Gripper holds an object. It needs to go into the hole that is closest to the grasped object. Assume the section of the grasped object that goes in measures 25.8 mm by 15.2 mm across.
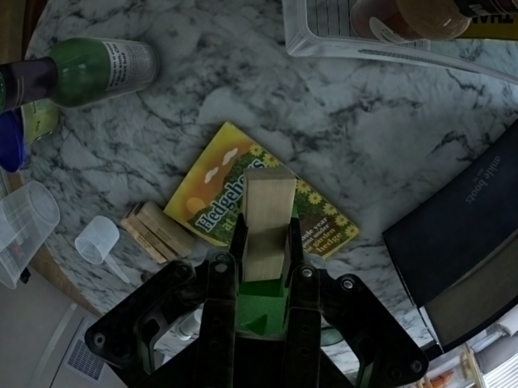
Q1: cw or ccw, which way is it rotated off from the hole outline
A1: ccw

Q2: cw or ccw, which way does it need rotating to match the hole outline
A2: cw

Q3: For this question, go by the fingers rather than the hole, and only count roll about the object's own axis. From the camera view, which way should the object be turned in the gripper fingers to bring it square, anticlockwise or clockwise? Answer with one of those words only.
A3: clockwise

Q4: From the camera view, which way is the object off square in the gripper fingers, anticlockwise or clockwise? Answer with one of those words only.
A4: anticlockwise

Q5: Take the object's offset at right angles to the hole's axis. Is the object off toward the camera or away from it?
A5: away
